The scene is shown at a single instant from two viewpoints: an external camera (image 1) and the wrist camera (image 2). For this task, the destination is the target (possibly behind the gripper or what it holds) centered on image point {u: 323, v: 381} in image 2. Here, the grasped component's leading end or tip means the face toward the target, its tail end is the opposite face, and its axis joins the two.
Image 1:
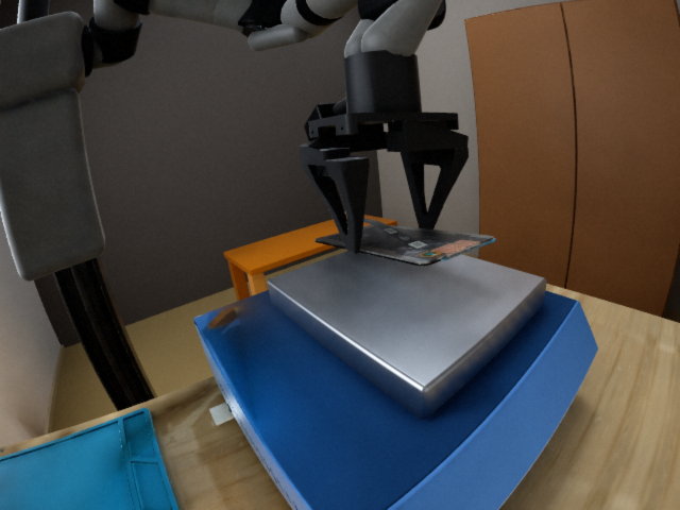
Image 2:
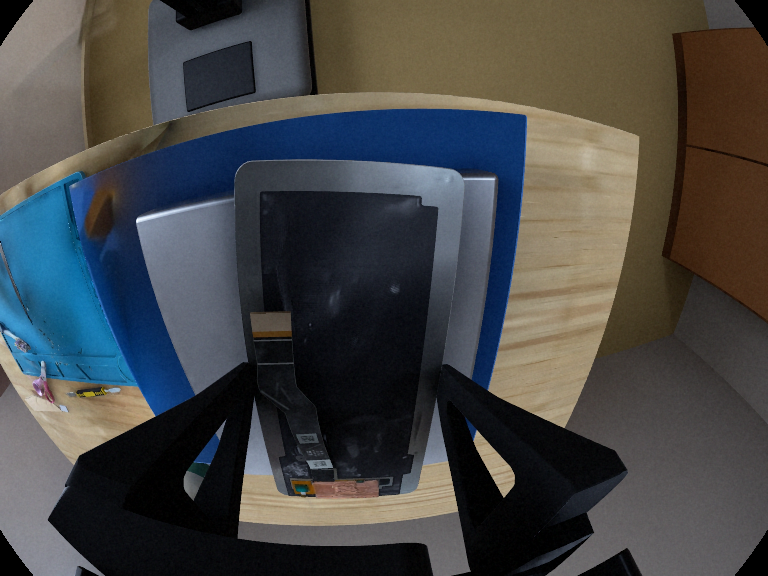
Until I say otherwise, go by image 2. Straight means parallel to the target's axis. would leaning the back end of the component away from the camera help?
yes
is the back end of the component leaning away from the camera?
no
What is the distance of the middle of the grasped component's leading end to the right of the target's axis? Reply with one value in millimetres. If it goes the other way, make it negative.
10.0
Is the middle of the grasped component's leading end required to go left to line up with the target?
Yes
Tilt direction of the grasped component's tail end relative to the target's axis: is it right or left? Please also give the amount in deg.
Right, 1°
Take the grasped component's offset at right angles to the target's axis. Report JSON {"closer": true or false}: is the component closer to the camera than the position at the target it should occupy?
{"closer": true}
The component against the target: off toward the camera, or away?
toward the camera
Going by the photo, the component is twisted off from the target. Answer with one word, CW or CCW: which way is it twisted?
CW
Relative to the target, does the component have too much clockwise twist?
Yes.
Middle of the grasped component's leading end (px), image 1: [393, 240]
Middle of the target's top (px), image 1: [401, 280]
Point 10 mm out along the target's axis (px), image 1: [401, 268]
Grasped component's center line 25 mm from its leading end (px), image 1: [389, 210]
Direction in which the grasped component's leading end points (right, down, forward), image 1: [0.16, 0.96, 0.23]
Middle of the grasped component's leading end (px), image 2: [346, 380]
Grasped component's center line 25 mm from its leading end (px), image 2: [347, 425]
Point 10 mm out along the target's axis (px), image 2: [321, 396]
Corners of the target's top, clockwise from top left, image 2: [130, 206], [499, 177], [451, 465], [239, 474]
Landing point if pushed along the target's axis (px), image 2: [346, 344]
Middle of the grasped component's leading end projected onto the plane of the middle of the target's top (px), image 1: [394, 267]
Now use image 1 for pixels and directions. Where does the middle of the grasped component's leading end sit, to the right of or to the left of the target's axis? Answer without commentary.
Left
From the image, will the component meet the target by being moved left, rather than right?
No
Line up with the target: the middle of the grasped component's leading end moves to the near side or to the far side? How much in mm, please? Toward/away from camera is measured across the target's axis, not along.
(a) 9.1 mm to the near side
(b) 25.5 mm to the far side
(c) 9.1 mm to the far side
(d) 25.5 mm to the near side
d
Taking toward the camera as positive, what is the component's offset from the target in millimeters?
-25.5 mm
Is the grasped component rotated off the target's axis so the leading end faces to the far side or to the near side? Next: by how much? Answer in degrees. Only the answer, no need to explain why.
Near side, 6°
